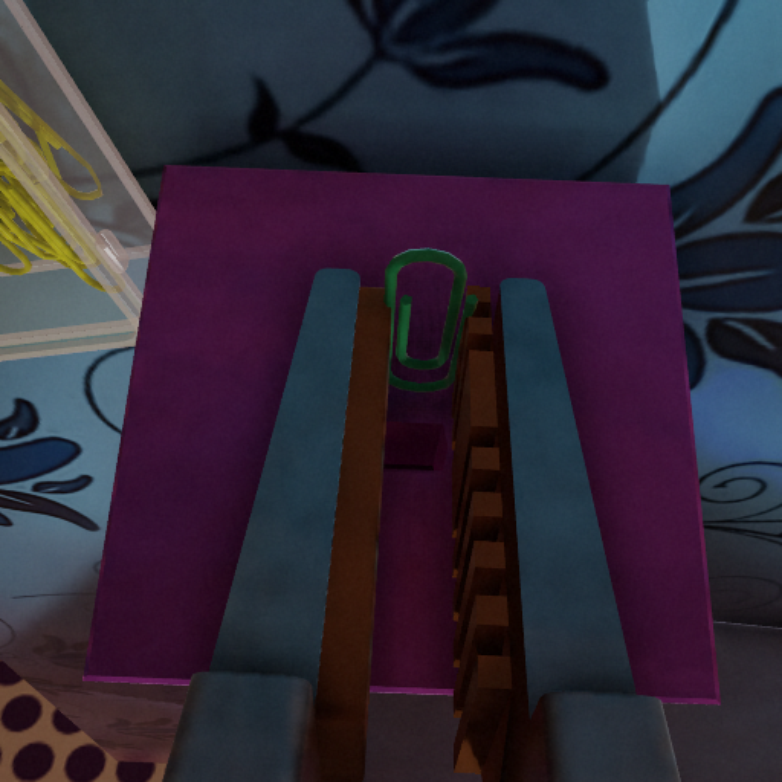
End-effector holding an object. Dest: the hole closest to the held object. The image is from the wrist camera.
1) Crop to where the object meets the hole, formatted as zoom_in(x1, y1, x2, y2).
zoom_in(310, 300, 570, 560)
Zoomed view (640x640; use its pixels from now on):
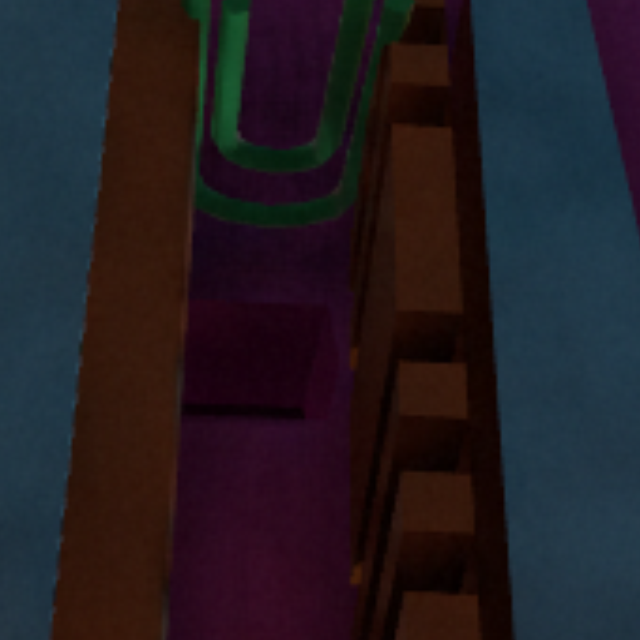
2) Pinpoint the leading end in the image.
(263, 219)
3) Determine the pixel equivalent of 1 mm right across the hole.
22.4
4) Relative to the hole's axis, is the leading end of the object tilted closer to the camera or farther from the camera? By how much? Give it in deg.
Closer, 1°
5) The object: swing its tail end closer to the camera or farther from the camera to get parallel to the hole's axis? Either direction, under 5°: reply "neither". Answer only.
neither
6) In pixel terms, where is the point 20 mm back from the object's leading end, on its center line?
(294, 18)
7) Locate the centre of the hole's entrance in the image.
(201, 356)
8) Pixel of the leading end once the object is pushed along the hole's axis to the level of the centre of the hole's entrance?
(262, 229)
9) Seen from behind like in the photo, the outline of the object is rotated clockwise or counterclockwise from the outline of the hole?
clockwise
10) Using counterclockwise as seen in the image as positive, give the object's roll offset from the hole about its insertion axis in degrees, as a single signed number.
-2
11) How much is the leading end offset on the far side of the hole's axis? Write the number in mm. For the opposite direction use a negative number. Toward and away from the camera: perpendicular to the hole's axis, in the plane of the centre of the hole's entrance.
6
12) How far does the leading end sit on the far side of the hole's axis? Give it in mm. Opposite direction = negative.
6
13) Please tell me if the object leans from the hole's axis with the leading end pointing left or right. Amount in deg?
0°
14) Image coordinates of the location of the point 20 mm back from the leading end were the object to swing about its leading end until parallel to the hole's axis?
(289, 24)
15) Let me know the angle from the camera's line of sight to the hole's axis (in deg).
17°
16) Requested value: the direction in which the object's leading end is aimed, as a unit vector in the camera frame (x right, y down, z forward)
[-0.03, 0.36, 0.93]
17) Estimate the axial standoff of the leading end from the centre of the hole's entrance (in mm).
1 mm
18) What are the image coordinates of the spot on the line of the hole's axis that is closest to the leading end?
(202, 348)
